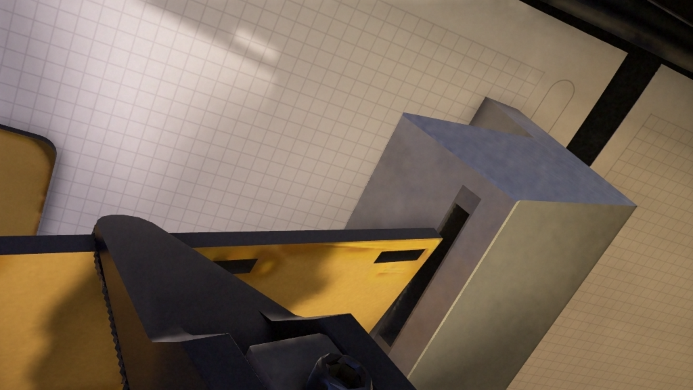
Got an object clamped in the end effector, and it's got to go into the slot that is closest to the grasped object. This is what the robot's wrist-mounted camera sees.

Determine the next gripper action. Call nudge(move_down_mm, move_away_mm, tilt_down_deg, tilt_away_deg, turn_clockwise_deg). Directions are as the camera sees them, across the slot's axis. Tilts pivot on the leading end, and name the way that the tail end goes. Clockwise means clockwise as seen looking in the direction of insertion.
nudge(-1.9, -5.0, 0, -2, -9)
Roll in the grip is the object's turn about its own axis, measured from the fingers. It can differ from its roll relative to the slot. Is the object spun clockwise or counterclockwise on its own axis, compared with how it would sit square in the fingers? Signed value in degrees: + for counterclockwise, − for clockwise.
-9
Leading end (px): x=395, y=289
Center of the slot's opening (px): x=421, y=277
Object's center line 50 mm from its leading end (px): x=190, y=315
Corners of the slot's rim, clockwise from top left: x=454, y=202, x=469, y=214, x=390, y=347, x=378, y=333
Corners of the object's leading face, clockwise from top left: x=436, y=227, x=444, y=238, x=359, y=344, x=353, y=334
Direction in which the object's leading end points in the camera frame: [0.72, 0.02, 0.69]
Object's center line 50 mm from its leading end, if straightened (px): x=195, y=314
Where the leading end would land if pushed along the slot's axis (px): x=404, y=288
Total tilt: 2°
